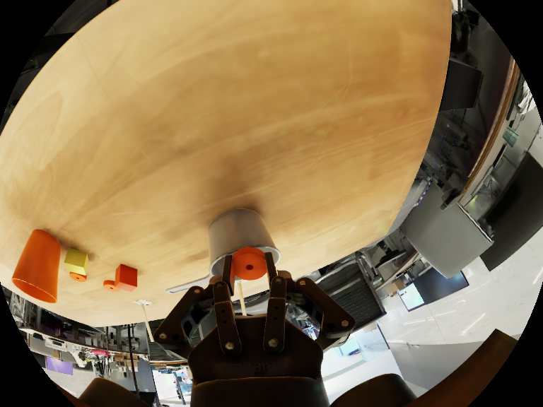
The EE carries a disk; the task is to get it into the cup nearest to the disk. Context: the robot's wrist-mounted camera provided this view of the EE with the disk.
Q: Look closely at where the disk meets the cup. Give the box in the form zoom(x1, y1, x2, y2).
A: zoom(160, 170, 310, 320)
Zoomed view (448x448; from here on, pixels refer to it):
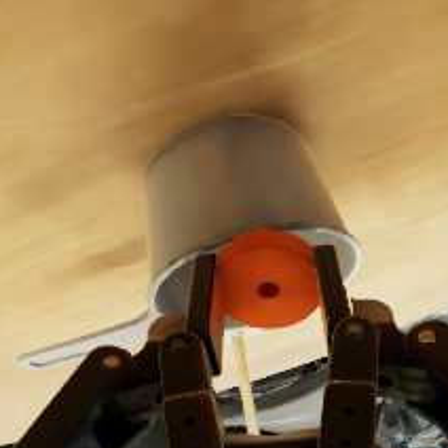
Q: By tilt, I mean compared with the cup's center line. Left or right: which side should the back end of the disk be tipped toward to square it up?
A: Right
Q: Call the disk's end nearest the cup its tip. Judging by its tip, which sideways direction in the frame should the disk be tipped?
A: Left
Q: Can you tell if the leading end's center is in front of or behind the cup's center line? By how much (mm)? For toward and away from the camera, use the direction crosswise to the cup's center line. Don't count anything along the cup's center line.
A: 29.6 mm in front
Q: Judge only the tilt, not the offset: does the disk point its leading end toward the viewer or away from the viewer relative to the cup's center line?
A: Away
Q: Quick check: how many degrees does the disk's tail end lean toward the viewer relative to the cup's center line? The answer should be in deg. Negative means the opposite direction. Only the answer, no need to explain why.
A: 26
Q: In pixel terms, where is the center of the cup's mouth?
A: (257, 287)
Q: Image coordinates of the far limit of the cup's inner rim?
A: (269, 322)
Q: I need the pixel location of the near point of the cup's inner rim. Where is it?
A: (242, 239)
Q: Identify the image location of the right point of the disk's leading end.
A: (322, 262)
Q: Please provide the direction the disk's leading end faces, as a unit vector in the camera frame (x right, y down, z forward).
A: [-0.11, -0.39, 0.92]
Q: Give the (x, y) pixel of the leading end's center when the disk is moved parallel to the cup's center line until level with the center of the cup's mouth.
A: (261, 250)
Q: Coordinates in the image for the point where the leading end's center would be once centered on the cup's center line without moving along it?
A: (263, 307)
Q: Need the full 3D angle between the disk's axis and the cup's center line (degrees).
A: 27
